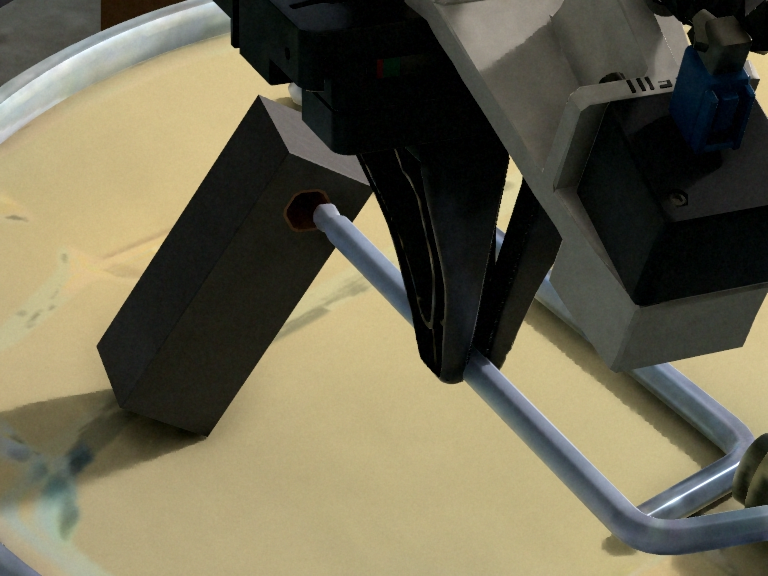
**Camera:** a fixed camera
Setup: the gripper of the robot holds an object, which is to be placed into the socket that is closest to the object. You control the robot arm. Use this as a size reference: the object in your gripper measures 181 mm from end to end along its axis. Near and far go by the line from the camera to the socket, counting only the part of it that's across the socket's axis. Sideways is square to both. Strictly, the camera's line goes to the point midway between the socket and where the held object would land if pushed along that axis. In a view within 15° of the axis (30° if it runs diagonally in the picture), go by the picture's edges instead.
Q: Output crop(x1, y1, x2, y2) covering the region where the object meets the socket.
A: crop(240, 140, 420, 320)
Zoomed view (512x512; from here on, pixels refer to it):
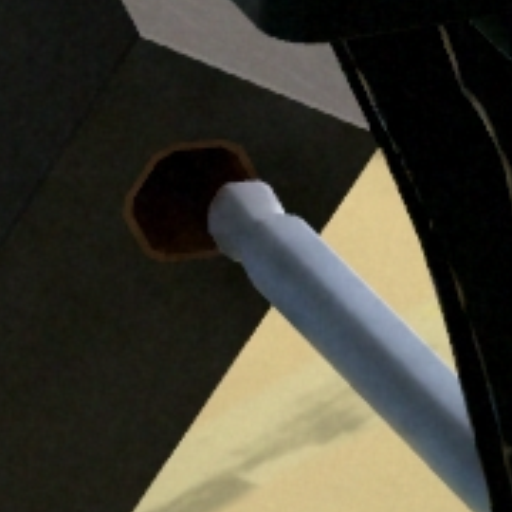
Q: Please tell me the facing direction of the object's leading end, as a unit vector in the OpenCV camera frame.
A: [-0.39, -0.40, 0.83]
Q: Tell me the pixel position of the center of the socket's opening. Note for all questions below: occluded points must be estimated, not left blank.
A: [193, 200]
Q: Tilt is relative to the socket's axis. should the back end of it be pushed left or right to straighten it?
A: left
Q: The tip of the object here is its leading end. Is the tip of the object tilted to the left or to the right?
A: The tip is tilted to the left.
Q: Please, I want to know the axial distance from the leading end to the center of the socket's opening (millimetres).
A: 6.8 mm
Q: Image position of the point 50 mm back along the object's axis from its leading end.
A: [455, 430]
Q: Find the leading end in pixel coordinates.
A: [233, 207]
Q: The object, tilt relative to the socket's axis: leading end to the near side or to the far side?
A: Far side
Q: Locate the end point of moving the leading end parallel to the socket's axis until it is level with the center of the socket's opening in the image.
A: [212, 167]
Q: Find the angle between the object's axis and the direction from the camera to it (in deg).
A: 32°
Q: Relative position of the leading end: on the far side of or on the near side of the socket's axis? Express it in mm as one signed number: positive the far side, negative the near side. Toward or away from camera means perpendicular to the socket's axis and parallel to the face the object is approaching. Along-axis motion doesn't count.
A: -2.4
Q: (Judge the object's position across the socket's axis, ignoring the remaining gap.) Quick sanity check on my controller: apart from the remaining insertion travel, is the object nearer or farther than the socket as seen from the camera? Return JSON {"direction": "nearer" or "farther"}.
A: {"direction": "nearer"}
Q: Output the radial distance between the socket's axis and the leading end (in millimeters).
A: 3.7 mm
